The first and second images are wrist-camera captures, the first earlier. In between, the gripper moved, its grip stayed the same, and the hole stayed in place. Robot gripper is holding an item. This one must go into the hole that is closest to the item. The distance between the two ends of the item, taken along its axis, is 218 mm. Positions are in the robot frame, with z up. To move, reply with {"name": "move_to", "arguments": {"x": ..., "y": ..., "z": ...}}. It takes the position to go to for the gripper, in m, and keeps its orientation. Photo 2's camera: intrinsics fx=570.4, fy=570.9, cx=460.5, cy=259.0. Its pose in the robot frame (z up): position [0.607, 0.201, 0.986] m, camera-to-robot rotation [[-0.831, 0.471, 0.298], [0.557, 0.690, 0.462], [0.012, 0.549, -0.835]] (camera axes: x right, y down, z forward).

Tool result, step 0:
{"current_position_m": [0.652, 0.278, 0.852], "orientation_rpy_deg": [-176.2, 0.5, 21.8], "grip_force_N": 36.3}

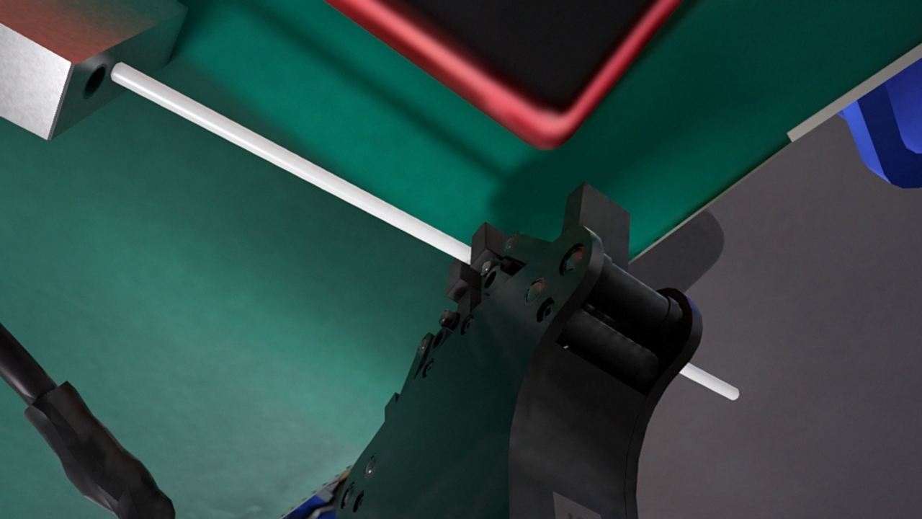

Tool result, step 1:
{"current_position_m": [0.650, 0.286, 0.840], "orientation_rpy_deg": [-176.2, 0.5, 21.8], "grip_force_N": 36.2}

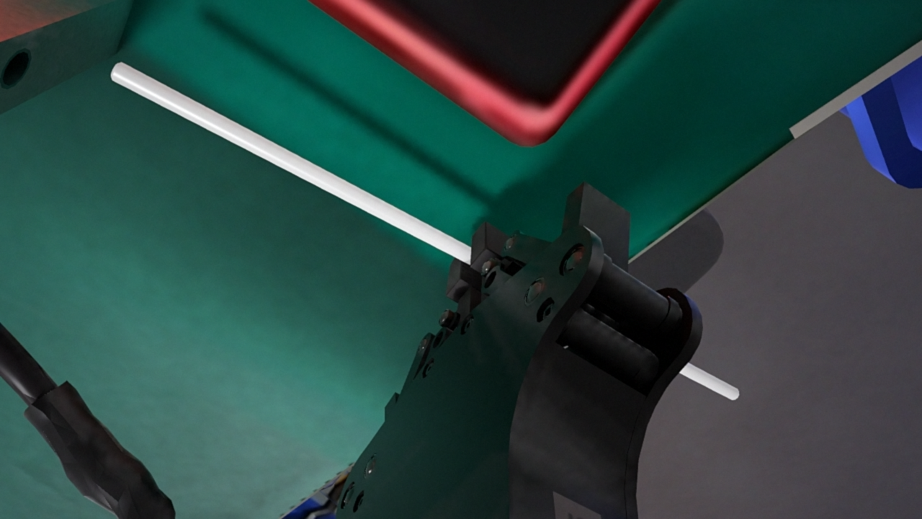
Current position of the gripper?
[0.650, 0.286, 0.840]
